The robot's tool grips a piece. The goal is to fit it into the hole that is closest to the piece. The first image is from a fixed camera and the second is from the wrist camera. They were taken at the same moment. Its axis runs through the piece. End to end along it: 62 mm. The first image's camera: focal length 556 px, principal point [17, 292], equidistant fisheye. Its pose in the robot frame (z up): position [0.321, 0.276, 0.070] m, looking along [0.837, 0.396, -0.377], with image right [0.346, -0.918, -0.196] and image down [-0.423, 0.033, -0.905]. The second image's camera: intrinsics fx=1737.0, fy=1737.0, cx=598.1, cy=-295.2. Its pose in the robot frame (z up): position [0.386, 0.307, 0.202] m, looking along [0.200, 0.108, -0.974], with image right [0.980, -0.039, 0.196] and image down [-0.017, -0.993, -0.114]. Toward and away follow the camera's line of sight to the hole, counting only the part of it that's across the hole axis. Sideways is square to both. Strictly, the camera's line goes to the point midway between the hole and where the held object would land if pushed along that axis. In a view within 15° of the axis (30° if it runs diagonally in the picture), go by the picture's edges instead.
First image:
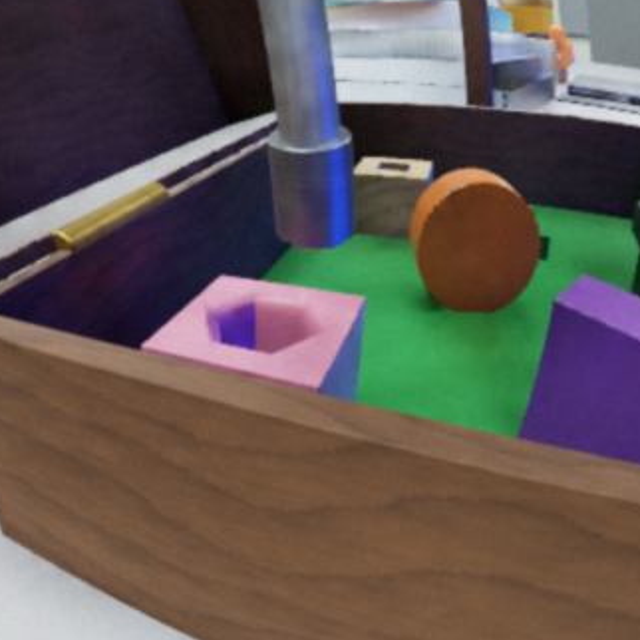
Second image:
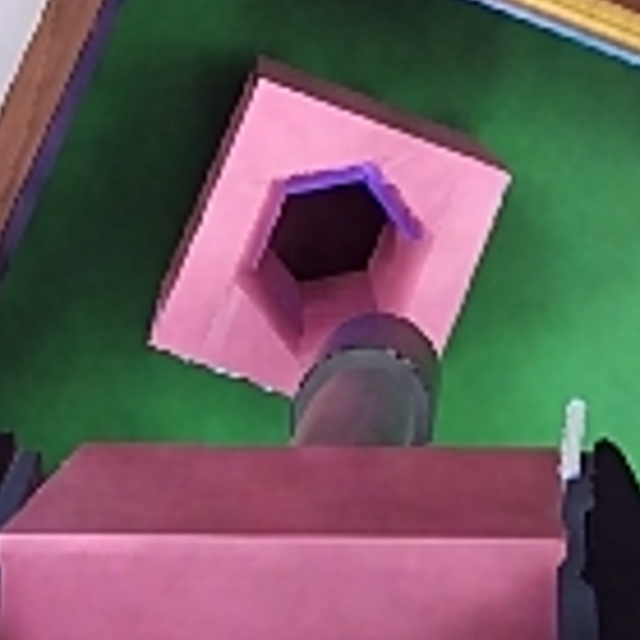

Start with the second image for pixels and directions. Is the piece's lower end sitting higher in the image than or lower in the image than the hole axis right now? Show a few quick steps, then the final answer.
Leading end at [376, 379], hole at [334, 258]
Gap along the axis ≈ 12.1 mm
Pushed straight in, it lands at [367, 345]
Its miss has a component of 88.6 px down in the image
Scale that way ≈ 10.99 px/mm
Offset = 88.6 / 10.99 = 8.1 mm
So: Lower
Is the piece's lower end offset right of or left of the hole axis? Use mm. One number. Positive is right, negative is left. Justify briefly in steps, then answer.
Leading end at [376, 379], hole at [334, 258]
Gap along the axis ≈ 12.1 mm
Pushed straight in, it lands at [367, 345]
Its miss has a component of 34.1 px right
Scale that way ≈ 10.73 px/mm
Offset = 34.1 / 10.73 = 3.2 mm
So: 3.2
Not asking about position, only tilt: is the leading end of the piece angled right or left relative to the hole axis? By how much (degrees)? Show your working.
Leading end at [376, 379]
50 mm back along its center line: [305, 573]
If it were straight, that would be at [437, 603]
The difference has a component of 132.5 px left
At about 17.13 px/mm, that's 132.5 / 17.13 = 7.7 mm
Its rear end leans asin(7.7 / 50) = 9° that way, so its leading end points right
So: Right, 9°
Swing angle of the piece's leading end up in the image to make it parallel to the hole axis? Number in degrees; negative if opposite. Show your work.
Leading end at [376, 379]
50 mm back along its center line: [305, 573]
If it were straight, that would be at [437, 603]
The difference has a component of 35.6 px up in the image
At about 17.86 px/mm, that's 35.6 / 17.86 = 2.0 mm
Its rear end leans asin(2.0 / 50) = 2° that way, so its leading end points down in the image
So: 2
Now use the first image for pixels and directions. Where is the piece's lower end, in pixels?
[315, 230]
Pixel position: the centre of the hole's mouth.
[262, 320]
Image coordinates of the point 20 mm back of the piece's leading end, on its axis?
[304, 89]
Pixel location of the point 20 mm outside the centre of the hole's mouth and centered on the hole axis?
[256, 183]
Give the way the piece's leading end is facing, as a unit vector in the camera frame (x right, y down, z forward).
[0.29, 0.83, 0.48]
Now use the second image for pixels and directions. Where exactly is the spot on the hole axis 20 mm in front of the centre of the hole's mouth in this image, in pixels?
[346, 305]
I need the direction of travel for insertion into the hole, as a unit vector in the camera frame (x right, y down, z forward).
[-0.20, 0.11, 0.97]
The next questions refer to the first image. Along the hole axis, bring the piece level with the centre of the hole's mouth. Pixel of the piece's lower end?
[314, 309]
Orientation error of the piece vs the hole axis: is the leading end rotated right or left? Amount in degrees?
Right, 2°
